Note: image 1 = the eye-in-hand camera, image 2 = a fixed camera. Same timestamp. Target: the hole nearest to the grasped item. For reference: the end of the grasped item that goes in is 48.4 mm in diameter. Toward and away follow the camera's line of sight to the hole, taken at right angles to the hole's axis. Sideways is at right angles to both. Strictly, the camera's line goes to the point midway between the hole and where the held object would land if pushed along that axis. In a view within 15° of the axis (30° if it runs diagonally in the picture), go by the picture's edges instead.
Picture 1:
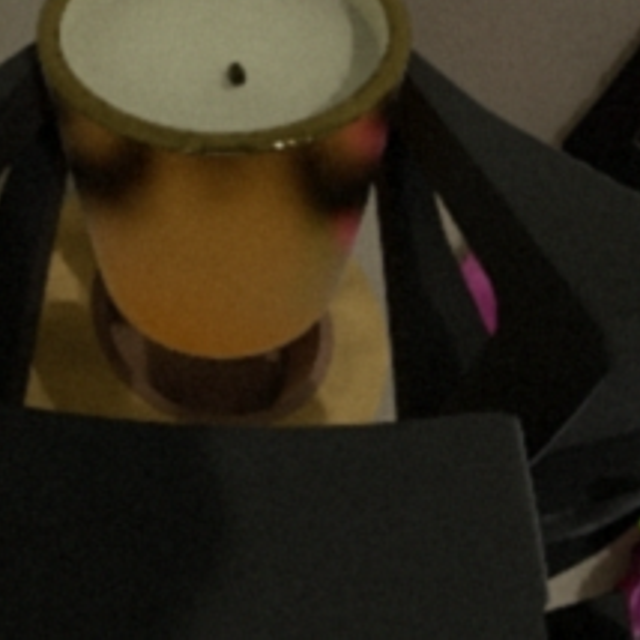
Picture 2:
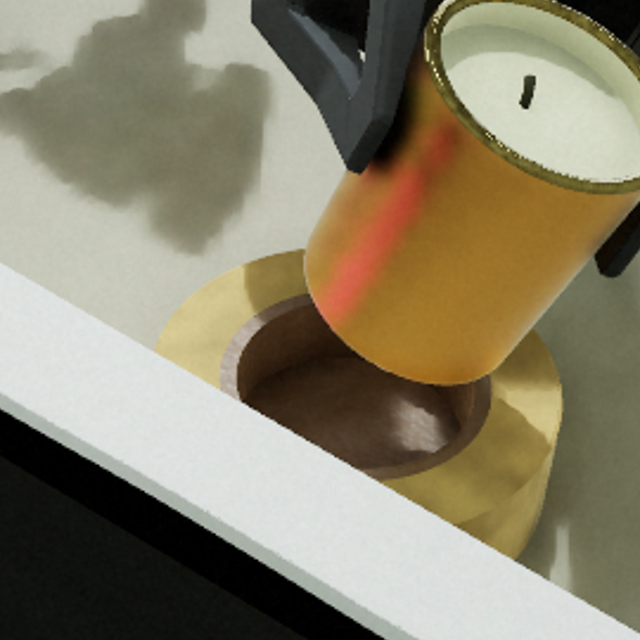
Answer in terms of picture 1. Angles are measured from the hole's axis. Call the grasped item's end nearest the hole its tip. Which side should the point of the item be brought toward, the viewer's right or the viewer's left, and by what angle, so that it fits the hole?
The viewer's left, 17.9°
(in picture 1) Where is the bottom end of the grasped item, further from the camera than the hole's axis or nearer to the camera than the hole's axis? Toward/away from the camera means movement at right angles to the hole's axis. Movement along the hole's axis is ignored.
nearer
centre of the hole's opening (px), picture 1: (218, 313)
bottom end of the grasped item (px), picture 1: (223, 258)
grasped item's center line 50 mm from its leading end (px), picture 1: (224, 76)
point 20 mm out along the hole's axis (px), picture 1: (252, 274)
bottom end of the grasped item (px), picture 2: (404, 300)
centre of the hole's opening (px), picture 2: (355, 381)
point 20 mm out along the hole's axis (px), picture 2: (363, 312)
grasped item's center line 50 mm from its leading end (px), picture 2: (521, 131)
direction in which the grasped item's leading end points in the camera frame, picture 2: [-0.34, 0.57, 0.75]
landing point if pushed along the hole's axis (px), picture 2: (392, 384)
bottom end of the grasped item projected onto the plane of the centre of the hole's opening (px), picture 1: (184, 309)
